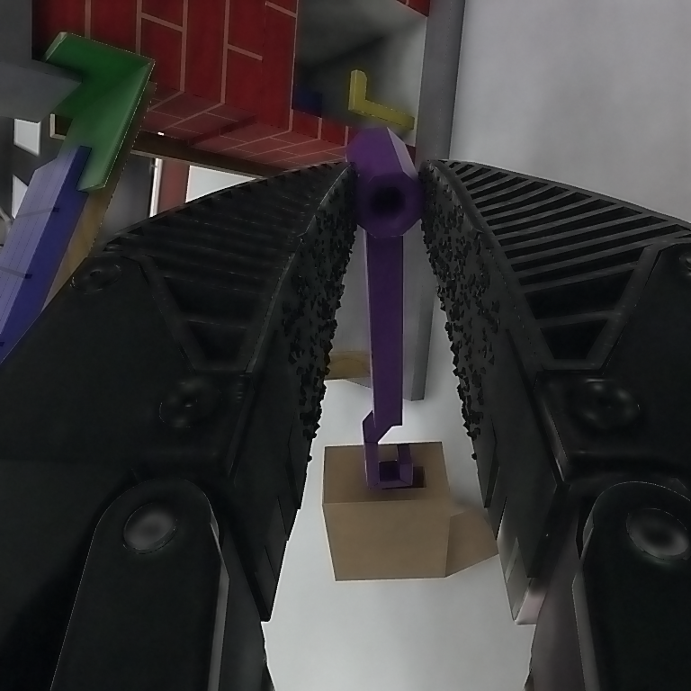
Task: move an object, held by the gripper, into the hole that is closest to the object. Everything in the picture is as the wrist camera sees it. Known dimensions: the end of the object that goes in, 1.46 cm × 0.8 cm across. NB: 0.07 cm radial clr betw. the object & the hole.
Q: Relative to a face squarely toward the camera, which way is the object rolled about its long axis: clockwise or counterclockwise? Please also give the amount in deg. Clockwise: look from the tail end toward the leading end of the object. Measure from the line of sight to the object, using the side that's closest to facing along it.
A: 6.2 deg counterclockwise
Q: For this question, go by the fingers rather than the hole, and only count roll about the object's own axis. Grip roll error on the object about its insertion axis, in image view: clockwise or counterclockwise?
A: counterclockwise
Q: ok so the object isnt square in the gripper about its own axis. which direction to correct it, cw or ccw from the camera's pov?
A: cw
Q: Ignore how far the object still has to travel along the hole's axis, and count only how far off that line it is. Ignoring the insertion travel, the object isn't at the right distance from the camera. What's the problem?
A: It's too close to the camera.
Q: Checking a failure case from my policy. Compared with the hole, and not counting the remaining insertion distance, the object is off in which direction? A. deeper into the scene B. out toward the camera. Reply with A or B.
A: B
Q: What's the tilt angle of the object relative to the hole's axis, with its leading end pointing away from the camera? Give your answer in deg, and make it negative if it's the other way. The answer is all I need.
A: 1.5
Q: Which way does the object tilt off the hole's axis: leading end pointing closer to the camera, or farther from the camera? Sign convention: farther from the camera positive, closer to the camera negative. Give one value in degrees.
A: 1.5
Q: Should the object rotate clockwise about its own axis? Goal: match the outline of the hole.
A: yes
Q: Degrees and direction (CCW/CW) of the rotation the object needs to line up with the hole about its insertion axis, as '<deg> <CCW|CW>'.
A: 4.1 CW
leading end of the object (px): (388, 477)
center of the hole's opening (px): (403, 477)
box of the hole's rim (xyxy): [380, 466, 426, 489]
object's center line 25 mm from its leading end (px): (387, 428)
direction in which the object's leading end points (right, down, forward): [0.07, 0.75, 0.66]
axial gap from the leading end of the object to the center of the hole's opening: 1.4 cm
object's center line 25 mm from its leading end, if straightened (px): (386, 427)
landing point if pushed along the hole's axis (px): (389, 502)
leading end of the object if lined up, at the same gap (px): (402, 452)
